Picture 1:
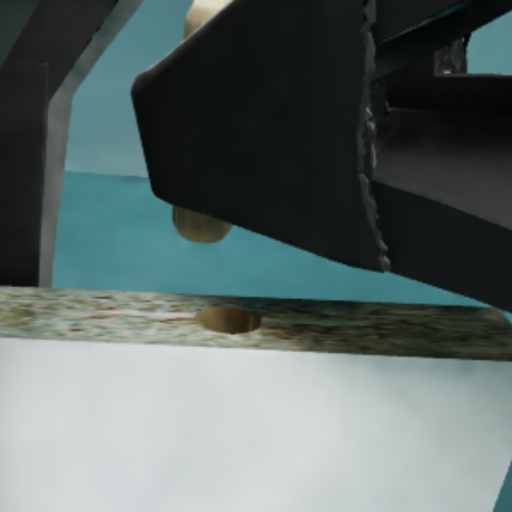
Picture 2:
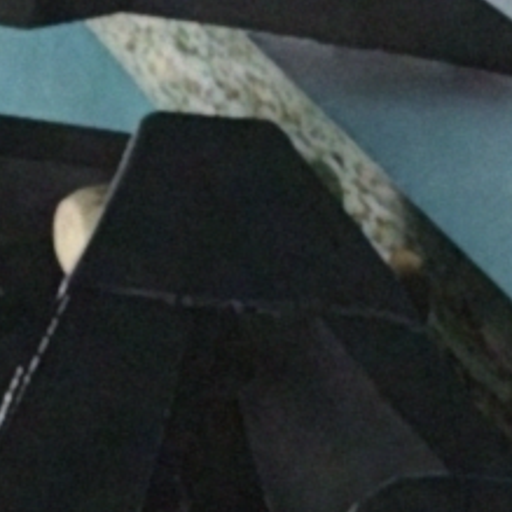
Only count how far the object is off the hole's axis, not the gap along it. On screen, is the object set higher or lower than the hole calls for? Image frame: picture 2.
higher
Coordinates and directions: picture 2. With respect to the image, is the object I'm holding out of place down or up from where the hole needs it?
up
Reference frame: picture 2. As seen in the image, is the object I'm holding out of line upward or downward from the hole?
upward
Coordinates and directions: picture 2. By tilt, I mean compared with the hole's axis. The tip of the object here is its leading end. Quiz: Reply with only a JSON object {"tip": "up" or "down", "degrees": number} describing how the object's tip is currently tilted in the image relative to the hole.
{"tip": "up", "degrees": 10}
